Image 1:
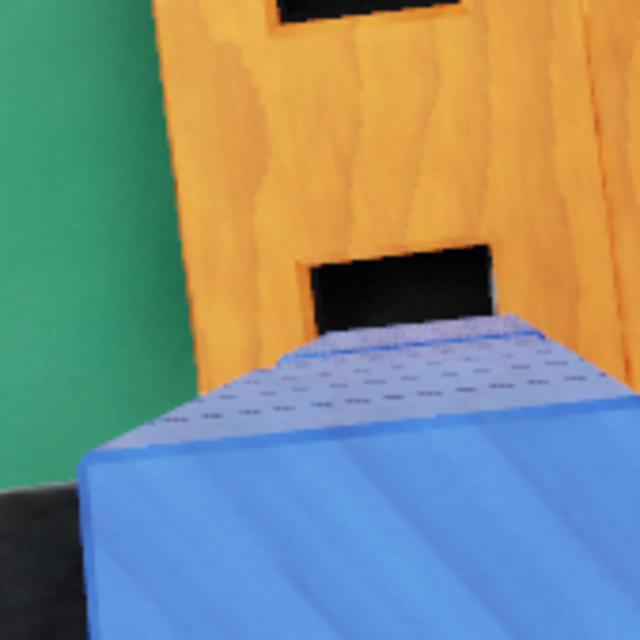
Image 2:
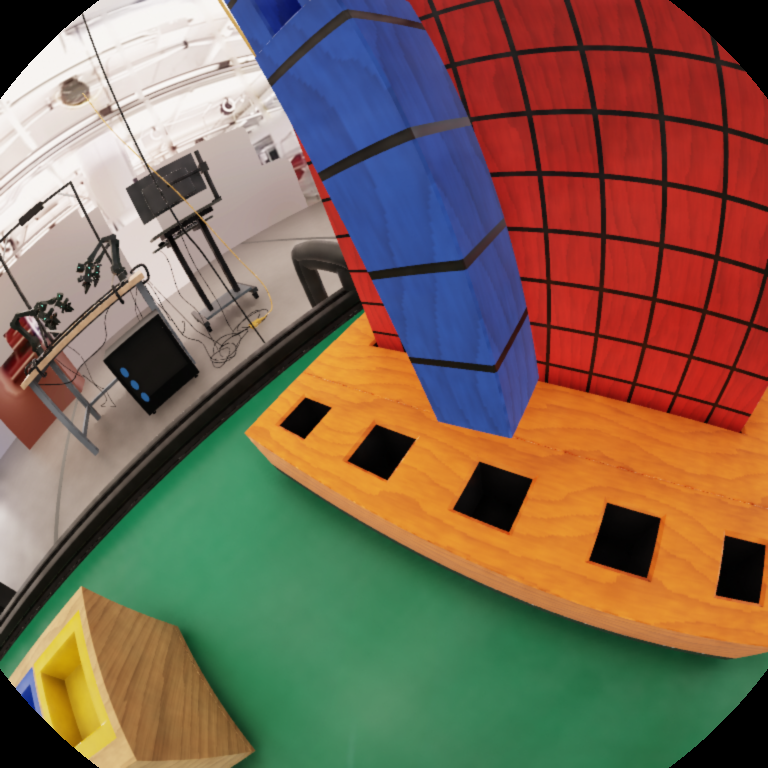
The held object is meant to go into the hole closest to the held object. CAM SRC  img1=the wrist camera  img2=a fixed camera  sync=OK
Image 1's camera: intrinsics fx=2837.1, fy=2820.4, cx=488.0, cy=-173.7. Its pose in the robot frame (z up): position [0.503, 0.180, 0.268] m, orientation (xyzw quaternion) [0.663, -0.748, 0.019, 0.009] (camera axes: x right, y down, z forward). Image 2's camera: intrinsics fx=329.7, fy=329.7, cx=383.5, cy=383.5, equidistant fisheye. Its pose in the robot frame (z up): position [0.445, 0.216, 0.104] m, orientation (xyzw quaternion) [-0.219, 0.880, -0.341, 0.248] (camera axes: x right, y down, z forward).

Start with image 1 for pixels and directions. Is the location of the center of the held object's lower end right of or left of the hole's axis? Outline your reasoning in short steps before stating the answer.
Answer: Leading end at (431, 420), hole at (410, 347)
Gap along the axis ≈ 33.0 mm
Pushed straight in, it lands at (423, 344)
Its miss has a component of 13.2 px right
Scale that way ≈ 11.9 px/mm
Offset = 13.2 / 11.9 = 1.1 mm
So: Right
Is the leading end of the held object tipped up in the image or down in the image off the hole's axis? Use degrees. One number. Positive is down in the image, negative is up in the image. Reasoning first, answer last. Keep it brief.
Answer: Leading end at (431, 420)
50 mm back along its center line: (425, 466)
If it were straight, that would be at (448, 596)
The difference has a component of 127.9 px up in the image
At about 18.16 px/mm, that's 127.9 / 18.16 = 7.0 mm
Its rear end leans asin(7.0 / 50) = 8° that way, so its leading end points down in the image
So: 8
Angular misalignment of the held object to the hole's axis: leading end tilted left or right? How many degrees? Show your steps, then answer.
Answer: Leading end at (431, 420)
50 mm back along its center line: (425, 466)
If it were straight, that would be at (448, 596)
The difference has a component of 23.1 px left
At about 18.2 px/mm, that's 23.1 / 18.2 = 1.3 mm
Its rear end leans asin(1.3 / 50) = 1° that way, so its leading end points right
So: Right, 1°
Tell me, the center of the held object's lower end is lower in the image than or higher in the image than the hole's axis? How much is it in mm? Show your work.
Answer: Leading end at (431, 420), hole at (410, 347)
Gap along the axis ≈ 33.0 mm
Pushed straight in, it lands at (423, 344)
Its miss has a component of 2.5 px up in the image
Scale that way ≈ 11.86 px/mm
Offset = 2.5 / 11.86 = 0.2 mm
So: Higher, 0.2 mm
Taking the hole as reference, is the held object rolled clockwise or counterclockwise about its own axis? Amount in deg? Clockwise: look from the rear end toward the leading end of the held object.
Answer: Clockwise, 1°
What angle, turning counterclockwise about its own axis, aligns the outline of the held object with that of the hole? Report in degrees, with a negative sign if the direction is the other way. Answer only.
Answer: 1
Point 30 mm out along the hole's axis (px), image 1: (415, 415)
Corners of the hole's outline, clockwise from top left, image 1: (301, 262), (495, 238), (518, 431), (325, 456)
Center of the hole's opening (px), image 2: (493, 493)
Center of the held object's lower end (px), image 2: (489, 400)
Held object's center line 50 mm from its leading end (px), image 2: (368, 88)
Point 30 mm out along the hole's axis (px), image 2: (488, 416)
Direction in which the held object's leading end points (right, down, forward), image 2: [0.40, 0.73, 0.56]
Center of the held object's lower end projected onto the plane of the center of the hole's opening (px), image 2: (495, 489)
